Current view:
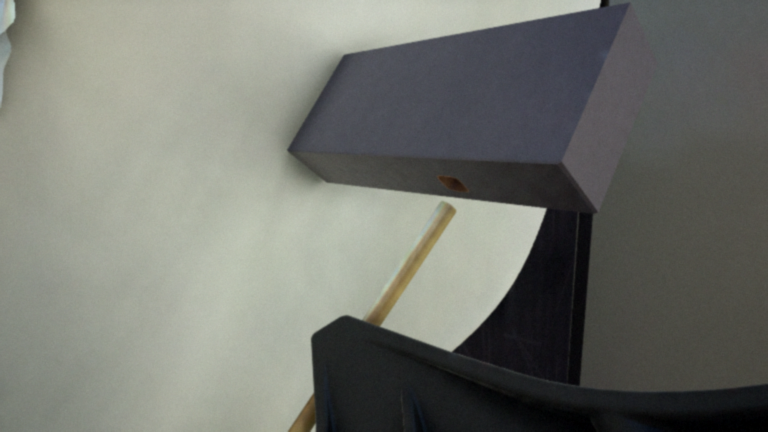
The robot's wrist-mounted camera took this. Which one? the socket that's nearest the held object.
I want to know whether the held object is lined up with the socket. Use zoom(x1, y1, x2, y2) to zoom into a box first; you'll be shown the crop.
zoom(380, 170, 510, 300)
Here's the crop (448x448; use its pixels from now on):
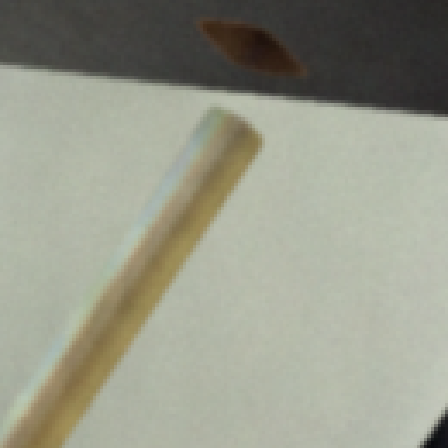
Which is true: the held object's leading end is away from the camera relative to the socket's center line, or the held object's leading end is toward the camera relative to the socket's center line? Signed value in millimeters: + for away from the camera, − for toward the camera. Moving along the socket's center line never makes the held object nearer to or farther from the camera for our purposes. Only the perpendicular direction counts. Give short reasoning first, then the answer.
Leading end at [238, 123], socket at [251, 48]
Gap along the axis ≈ 5.6 mm
Pushed straight in, it lands at [266, 65]
Its miss has a component of 8.6 px away from the camera
Scale that way ≈ 4.52 px/mm
Offset = 8.6 / 4.52 = 1.9 mm
Answer: 1.9
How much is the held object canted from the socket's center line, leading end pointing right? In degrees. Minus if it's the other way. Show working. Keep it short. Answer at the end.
Leading end at [238, 123]
20 mm back along its center line: [101, 330]
If it were straight, that would be at [131, 343]
The difference has a component of 33.4 px left
At about 12.87 px/mm, that's 33.4 / 12.87 = 2.6 mm
Its rear end leans asin(2.6 / 20) = 7° that way, so its leading end points right
Answer: 7
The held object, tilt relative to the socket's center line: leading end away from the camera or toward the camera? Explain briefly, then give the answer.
If it were straight, the held object would be seen about 71° from end-on
It's seen about 76° from end-on
Its rear end leans 76 - 71 = 5° away from the camera, so its leading end points toward the camera
Answer: toward
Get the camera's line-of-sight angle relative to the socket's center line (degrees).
69°
